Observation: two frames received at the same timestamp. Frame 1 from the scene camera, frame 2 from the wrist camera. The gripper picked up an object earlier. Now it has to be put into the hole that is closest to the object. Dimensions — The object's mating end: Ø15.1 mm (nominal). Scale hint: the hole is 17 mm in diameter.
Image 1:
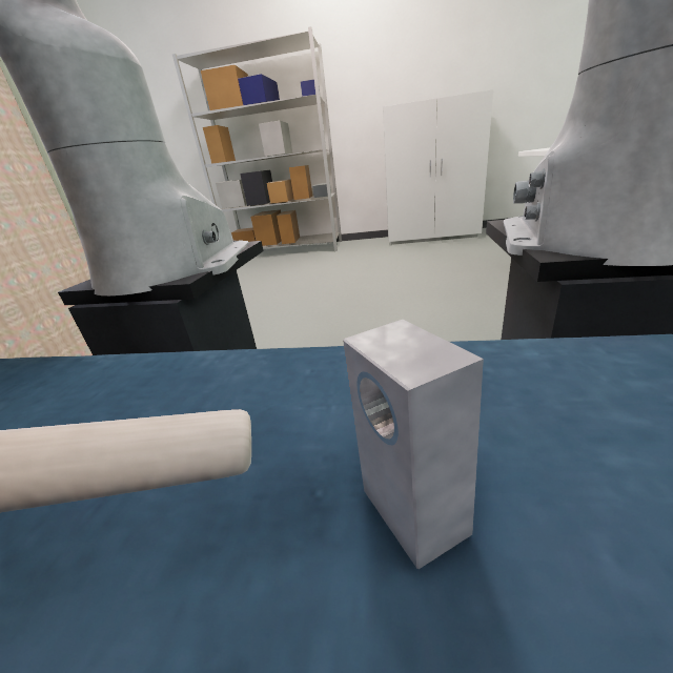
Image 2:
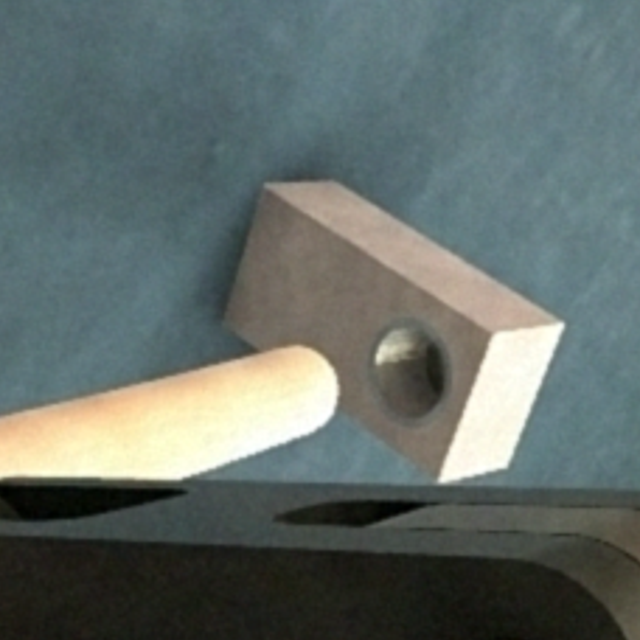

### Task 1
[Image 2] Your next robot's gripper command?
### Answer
Tilt the object's rear end 2.5 degrees toward the top of the picture and 16.5 degrees away from the viewer, pivoting on its leading end. Move the object 4.5 mm away from the viewer. Then slide it straight in.
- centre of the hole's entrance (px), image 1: [375, 408]
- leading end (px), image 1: [250, 439]
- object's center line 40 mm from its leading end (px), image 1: [41, 461]
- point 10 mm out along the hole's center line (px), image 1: [342, 422]
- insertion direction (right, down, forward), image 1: [0.90, -0.29, 0.33]
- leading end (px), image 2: [304, 387]
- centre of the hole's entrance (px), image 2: [409, 373]
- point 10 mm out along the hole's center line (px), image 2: [373, 379]
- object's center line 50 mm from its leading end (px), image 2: [143, 429]
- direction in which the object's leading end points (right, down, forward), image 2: [0.47, -0.13, 0.87]
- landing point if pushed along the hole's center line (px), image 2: [427, 367]
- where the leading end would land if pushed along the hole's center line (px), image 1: [368, 392]
